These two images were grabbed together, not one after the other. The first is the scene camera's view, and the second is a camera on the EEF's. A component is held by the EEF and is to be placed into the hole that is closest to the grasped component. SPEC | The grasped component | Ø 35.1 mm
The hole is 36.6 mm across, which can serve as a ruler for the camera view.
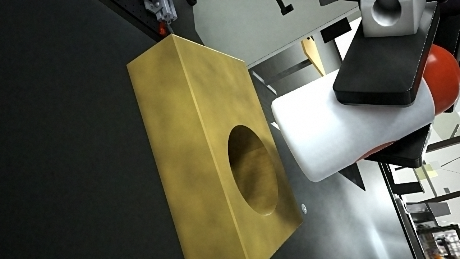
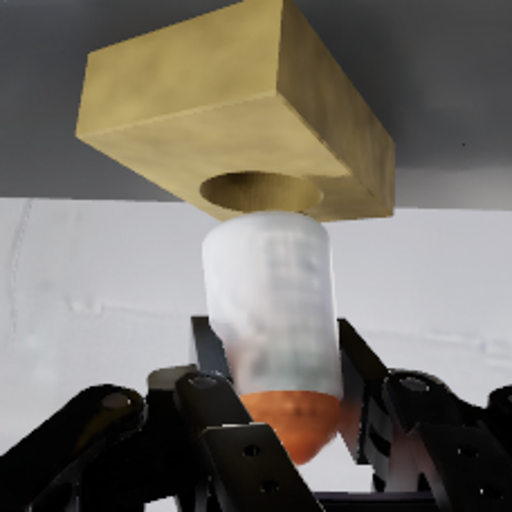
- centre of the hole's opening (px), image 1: (255, 168)
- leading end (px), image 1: (290, 142)
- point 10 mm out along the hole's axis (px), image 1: (277, 160)
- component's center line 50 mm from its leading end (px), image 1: (420, 77)
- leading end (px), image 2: (264, 238)
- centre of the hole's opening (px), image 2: (259, 194)
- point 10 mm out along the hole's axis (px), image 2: (257, 226)
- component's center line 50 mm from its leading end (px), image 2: (281, 420)
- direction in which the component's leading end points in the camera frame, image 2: [0.00, -0.89, 0.46]
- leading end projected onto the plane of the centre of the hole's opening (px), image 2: (268, 187)
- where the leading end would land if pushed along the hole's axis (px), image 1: (256, 155)

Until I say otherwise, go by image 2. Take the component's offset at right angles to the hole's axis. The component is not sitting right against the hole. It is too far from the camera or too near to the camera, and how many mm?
Too near to the camera, by 6.7 mm.

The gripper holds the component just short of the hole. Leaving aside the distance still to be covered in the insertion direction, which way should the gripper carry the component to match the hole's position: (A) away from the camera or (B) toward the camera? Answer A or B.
A

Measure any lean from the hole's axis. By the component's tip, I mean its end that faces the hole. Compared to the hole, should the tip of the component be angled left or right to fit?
Right.

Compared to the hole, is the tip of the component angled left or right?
Left.

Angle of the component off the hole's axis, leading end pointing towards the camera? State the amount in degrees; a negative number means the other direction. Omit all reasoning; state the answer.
-12

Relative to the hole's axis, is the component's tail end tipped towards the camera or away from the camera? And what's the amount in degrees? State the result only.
towards, 12 degrees
